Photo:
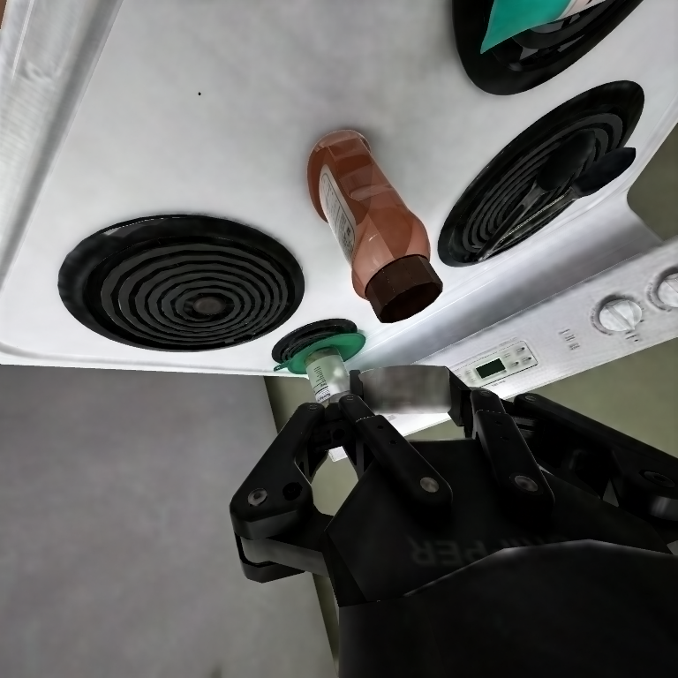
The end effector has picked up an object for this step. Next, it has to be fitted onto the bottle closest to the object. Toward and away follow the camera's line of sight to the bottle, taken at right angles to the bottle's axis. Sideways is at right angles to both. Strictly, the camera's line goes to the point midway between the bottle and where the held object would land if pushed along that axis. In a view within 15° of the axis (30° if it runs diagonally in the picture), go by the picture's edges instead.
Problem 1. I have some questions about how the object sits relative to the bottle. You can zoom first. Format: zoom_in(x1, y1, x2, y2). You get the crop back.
zoom_in(250, 250, 460, 460)
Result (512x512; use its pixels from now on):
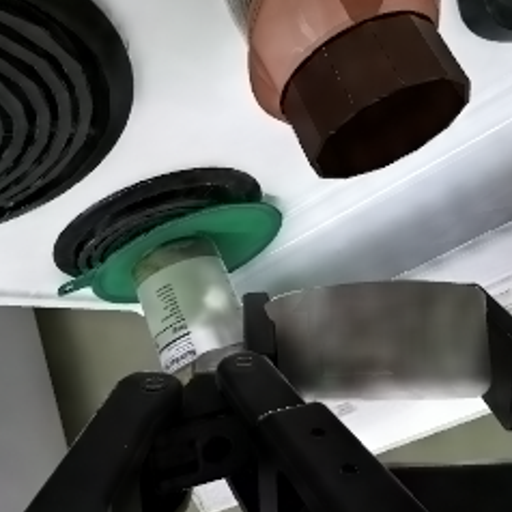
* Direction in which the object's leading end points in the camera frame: [-0.02, -0.95, 0.31]
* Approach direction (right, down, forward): [-0.34, -0.86, 0.38]
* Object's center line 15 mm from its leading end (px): (375, 361)
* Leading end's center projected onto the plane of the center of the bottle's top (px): (307, 169)
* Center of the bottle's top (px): (390, 133)
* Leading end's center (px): (369, 301)
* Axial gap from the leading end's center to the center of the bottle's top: 41 mm
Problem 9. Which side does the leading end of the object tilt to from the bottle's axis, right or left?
Right
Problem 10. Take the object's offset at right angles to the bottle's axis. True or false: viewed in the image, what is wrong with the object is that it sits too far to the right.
False
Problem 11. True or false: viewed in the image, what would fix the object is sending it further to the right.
True
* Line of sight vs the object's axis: 81 degrees
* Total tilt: 19 degrees
